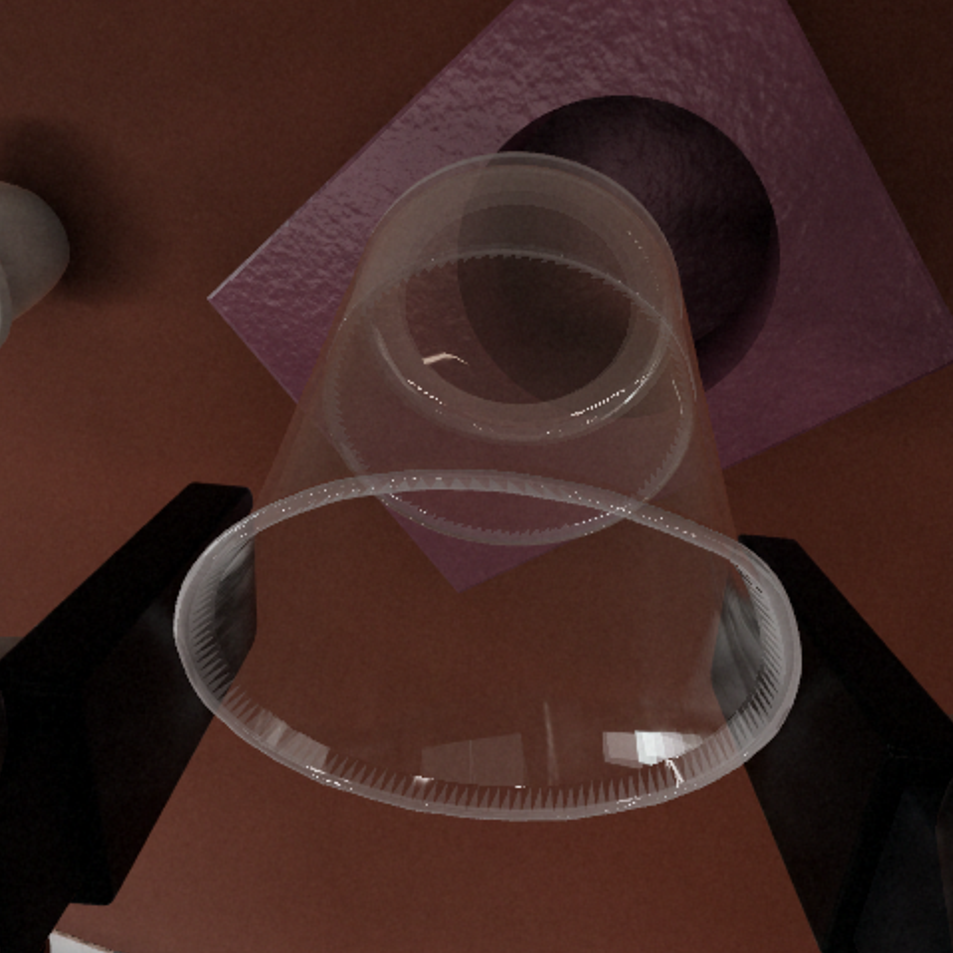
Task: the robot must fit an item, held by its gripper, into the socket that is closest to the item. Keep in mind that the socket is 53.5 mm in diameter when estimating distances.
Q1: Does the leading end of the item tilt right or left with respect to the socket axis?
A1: left
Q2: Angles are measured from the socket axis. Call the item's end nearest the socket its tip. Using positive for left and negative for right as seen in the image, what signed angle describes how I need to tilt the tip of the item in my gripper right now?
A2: -11°
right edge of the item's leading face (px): (675, 307)
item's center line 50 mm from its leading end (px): (496, 530)
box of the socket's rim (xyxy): [457, 96, 779, 418]
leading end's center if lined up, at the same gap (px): (602, 288)
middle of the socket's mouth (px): (608, 274)
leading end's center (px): (517, 309)
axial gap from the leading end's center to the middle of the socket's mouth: 8.0 mm
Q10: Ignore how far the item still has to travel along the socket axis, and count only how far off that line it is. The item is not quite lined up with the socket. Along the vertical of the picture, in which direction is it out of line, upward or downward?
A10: Downward
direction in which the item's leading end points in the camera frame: [0.07, -0.69, 0.72]
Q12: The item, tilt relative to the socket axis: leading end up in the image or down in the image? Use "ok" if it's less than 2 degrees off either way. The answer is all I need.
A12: up
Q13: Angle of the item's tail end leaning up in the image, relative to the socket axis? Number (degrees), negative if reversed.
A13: -12
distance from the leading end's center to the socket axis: 14.5 mm
